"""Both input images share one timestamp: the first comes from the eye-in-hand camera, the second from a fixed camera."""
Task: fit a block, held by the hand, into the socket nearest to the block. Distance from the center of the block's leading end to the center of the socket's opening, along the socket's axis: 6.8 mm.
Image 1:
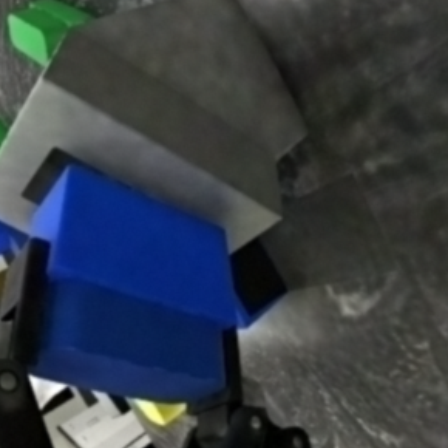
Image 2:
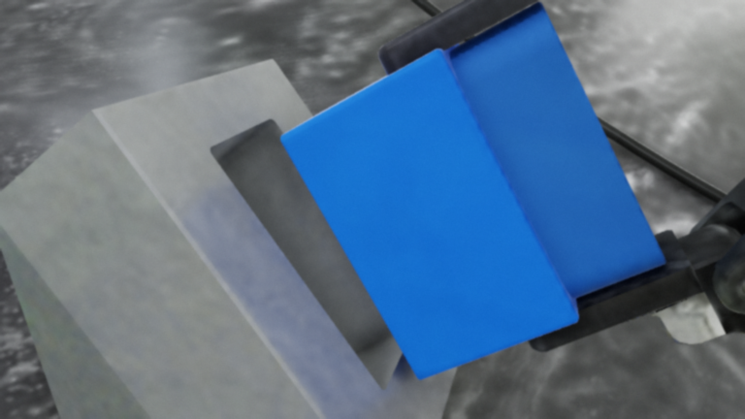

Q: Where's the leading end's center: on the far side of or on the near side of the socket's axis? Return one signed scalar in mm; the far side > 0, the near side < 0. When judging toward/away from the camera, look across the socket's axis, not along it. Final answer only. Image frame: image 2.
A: 7.6
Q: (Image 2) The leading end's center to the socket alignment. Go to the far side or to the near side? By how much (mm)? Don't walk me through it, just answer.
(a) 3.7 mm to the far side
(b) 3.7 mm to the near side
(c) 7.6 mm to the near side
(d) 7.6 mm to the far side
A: c
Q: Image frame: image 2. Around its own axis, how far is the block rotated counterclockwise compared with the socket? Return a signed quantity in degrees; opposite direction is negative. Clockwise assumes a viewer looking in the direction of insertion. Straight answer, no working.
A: 1
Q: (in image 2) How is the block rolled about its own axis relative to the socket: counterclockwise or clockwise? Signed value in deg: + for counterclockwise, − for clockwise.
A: 1
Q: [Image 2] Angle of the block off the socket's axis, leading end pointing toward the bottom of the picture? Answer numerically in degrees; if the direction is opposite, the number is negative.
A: -6
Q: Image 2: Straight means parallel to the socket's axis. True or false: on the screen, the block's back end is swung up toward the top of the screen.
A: False
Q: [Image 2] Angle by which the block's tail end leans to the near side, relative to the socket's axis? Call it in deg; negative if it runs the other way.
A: -4
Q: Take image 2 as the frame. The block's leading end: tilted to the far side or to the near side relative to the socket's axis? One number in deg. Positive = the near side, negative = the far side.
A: 4
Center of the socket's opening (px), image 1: [112, 212]
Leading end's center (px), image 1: [130, 223]
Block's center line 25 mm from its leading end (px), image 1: [129, 283]
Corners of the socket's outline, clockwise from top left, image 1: [54, 145], [206, 227], [157, 264], [19, 195]
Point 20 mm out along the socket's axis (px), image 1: [102, 255]
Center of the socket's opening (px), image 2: [324, 245]
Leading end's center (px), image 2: [367, 239]
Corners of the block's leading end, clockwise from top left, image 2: [277, 137], [321, 111], [437, 319], [419, 383]
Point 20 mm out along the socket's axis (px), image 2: [391, 204]
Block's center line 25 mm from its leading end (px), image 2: [460, 196]
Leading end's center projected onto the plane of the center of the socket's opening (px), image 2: [346, 252]
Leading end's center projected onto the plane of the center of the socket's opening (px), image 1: [133, 209]
